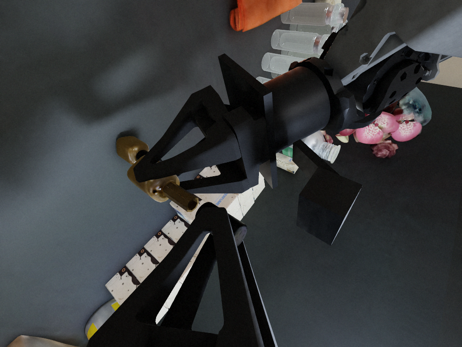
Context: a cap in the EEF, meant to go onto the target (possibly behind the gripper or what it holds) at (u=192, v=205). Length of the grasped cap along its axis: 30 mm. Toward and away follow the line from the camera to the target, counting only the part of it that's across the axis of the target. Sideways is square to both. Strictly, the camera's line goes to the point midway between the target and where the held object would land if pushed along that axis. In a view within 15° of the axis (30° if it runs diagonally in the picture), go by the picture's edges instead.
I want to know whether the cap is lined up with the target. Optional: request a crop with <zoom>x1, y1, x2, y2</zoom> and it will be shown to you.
<zoom>170, 150, 280, 260</zoom>
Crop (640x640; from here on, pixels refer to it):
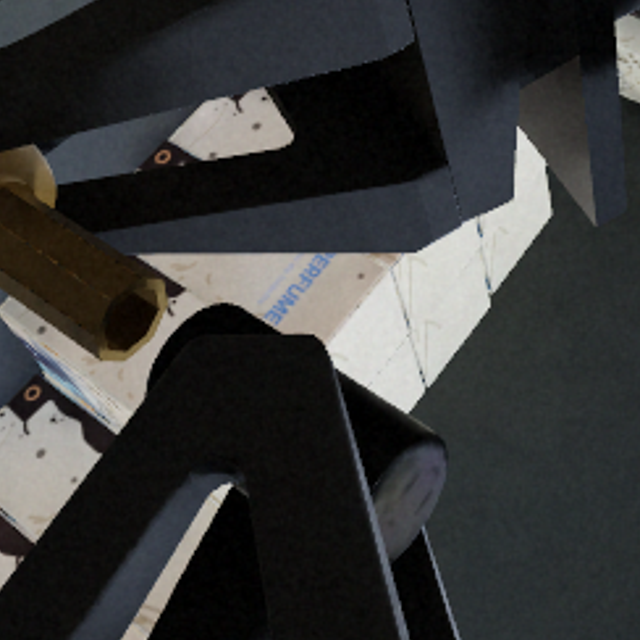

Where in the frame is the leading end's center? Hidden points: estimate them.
[195, 364]

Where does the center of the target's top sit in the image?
[132, 320]

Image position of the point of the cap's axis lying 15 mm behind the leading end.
[294, 433]

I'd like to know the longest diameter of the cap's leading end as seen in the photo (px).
147

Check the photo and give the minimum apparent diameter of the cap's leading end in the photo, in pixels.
80

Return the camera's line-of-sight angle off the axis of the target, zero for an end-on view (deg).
56

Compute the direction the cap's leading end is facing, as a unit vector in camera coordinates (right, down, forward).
[-0.75, -0.38, 0.54]

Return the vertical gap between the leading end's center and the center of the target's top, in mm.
14.6

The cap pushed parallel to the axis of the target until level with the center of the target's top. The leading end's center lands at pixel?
[105, 302]

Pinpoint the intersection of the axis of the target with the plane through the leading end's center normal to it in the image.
[220, 381]

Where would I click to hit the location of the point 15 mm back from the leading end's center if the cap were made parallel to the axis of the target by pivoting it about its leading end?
[297, 435]

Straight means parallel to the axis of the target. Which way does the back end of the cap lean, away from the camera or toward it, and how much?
Toward the camera, 3 degrees.

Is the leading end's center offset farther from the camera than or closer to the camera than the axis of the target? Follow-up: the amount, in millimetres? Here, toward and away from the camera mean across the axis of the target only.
6.7 mm closer

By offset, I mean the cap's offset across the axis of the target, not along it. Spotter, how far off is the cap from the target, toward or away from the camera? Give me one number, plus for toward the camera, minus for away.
+6.7 mm
